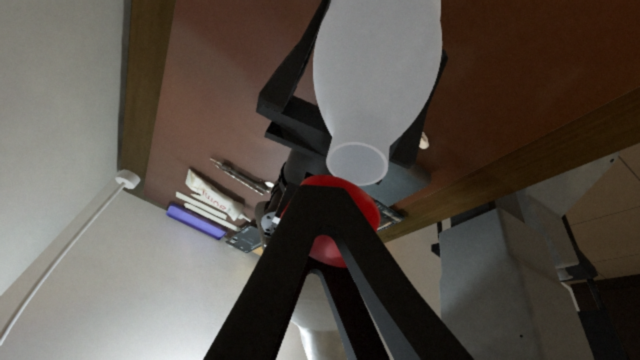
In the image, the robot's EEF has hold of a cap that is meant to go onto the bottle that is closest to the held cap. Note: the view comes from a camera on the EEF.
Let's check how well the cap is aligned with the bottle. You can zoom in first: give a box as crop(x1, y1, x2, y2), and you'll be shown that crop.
crop(260, 80, 460, 280)
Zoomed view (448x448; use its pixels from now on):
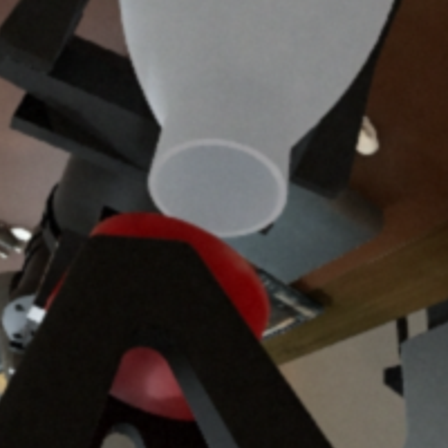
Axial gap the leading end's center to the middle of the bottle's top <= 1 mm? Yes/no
no
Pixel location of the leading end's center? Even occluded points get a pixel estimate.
(174, 283)
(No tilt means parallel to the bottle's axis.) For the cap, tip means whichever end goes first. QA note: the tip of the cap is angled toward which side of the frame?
Right
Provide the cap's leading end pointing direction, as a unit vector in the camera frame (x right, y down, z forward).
[0.42, -0.67, 0.61]
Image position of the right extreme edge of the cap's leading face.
(268, 321)
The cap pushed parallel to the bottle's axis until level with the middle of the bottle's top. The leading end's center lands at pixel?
(194, 192)
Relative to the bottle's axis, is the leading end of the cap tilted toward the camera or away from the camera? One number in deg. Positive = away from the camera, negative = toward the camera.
1
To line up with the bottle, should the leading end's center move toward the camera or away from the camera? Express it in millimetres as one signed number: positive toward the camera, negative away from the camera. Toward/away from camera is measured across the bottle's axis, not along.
1.2
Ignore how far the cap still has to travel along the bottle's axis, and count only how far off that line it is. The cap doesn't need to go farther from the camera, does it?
No, it doesn't.
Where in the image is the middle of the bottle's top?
(215, 192)
